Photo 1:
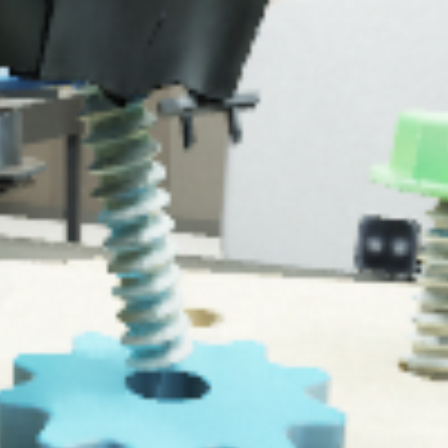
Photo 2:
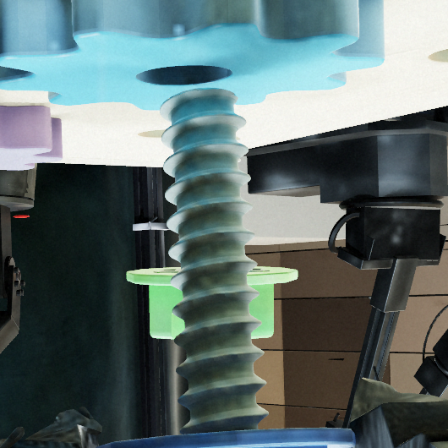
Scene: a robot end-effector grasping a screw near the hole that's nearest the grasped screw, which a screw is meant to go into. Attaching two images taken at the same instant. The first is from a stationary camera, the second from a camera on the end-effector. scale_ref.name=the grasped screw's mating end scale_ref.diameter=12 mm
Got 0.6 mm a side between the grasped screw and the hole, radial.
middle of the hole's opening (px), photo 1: (167,384)
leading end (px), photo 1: (160,360)
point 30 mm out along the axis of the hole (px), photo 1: (173,195)
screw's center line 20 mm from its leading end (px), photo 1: (139,240)
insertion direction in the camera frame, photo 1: [0.00, 0.98, 0.22]
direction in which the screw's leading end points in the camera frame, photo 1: [0.19, 0.95, 0.26]
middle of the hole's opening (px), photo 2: (183,76)
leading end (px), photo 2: (198,99)
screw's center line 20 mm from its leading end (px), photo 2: (207,239)
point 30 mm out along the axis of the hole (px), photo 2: (191,293)
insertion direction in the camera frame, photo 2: [-0.03, -1.00, -0.04]
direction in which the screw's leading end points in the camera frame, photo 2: [-0.06, -0.99, 0.16]
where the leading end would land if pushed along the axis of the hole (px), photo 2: (197,75)
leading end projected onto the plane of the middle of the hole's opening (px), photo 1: (159,380)
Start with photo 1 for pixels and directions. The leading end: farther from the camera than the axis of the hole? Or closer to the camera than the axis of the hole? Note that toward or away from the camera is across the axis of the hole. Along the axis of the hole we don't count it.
farther
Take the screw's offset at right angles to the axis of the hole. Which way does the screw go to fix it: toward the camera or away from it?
Toward the camera, 1.4 mm.
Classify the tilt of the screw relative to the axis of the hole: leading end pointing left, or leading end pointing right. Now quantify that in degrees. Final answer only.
11° right
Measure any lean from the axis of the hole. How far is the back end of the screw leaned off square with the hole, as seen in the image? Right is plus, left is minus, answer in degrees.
-11°
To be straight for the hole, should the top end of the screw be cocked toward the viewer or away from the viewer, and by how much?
Away from the viewer, 4°
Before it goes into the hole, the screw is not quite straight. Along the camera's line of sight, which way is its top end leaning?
Toward the camera
